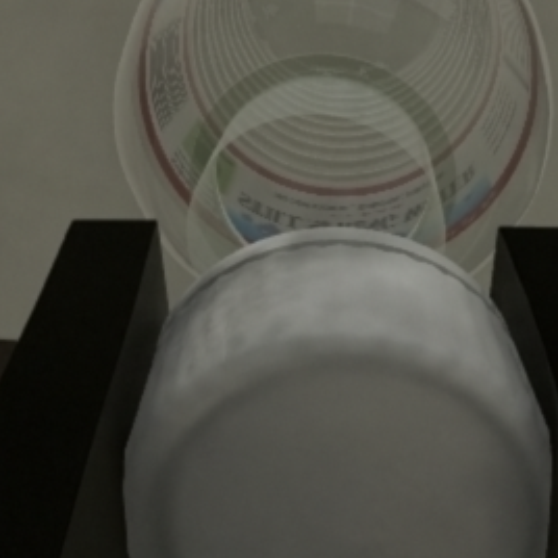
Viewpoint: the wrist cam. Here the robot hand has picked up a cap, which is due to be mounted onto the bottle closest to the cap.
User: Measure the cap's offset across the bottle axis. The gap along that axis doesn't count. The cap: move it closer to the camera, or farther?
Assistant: Closer
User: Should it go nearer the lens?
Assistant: Yes
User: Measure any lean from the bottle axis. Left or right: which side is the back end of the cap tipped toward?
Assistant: Right
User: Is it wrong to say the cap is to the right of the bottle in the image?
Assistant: No
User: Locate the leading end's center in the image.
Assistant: [333, 389]
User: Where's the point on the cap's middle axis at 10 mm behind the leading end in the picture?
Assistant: [336, 476]
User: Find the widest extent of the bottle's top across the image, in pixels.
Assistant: 270 px
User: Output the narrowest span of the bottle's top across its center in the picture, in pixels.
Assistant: 251 px
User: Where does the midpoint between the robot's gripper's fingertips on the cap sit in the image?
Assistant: [328, 333]
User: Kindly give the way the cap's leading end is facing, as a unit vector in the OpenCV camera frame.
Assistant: [0.02, -0.31, 0.95]
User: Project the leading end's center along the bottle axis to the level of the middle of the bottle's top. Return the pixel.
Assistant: [341, 237]
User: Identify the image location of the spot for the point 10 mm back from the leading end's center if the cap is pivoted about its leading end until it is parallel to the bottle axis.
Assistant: [328, 476]
